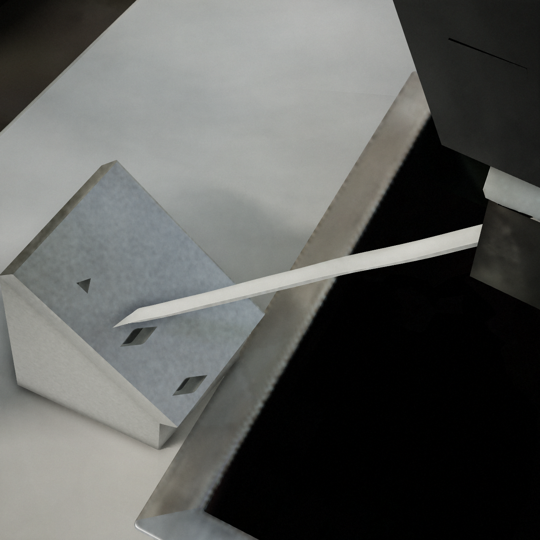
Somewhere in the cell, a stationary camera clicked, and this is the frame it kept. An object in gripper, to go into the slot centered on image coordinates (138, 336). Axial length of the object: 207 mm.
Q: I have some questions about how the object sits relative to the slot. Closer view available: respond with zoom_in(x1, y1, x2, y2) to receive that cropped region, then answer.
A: zoom_in(50, 220, 240, 410)
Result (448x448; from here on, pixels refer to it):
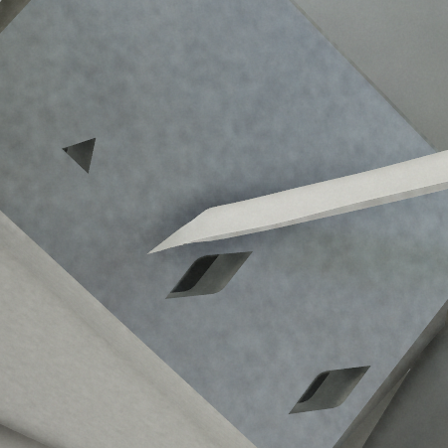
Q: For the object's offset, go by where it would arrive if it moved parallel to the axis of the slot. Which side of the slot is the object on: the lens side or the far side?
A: the lens side
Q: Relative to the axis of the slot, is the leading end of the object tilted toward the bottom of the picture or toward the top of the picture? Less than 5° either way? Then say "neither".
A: down
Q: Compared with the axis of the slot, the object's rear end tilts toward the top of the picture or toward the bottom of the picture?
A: up
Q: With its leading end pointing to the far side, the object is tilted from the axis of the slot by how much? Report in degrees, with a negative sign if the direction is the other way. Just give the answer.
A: -11
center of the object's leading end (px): [180, 230]
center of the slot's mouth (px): [209, 274]
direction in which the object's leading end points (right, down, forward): [-0.66, 0.16, 0.73]
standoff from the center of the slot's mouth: 7.0 mm
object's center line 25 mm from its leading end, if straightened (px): [253, 231]
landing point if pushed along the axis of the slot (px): [161, 230]
